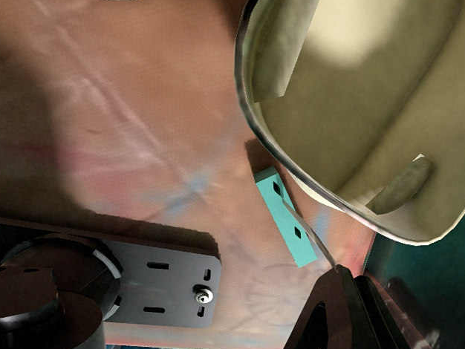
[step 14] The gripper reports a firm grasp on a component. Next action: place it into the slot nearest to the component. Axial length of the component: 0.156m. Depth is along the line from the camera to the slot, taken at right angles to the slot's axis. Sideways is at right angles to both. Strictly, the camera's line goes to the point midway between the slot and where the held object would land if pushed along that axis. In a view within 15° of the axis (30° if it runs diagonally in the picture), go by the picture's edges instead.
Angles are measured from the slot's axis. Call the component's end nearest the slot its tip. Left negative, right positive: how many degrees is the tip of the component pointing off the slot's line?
-2°

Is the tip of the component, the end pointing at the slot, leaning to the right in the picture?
No

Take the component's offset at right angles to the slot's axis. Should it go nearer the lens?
Yes

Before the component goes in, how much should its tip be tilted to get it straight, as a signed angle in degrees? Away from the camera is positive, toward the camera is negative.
-3°

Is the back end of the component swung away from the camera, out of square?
No

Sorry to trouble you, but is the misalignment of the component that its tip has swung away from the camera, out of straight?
Yes
